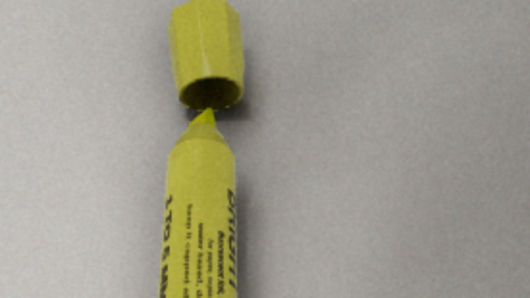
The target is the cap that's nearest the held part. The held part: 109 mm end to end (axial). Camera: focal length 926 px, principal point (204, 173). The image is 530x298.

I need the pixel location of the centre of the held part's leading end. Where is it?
(204, 110)
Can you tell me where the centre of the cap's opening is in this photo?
(211, 94)
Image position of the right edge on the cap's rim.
(240, 91)
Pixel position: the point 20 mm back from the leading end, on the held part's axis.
(202, 173)
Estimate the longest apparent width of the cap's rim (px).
59
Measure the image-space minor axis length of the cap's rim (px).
32
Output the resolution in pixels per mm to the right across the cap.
4.0
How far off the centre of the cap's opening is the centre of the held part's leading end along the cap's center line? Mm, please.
5 mm
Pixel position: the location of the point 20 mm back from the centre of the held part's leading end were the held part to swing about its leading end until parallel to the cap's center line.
(211, 182)
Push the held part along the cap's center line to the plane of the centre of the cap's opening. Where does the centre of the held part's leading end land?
(202, 95)
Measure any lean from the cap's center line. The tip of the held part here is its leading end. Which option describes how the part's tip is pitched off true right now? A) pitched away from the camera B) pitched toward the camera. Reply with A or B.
A
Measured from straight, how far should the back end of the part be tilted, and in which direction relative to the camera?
11°, away from the camera
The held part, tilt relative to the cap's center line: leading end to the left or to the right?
Right
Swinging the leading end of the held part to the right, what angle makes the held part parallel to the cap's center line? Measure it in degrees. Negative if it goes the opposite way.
-5
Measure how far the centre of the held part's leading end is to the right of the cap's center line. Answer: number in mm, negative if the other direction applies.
-2
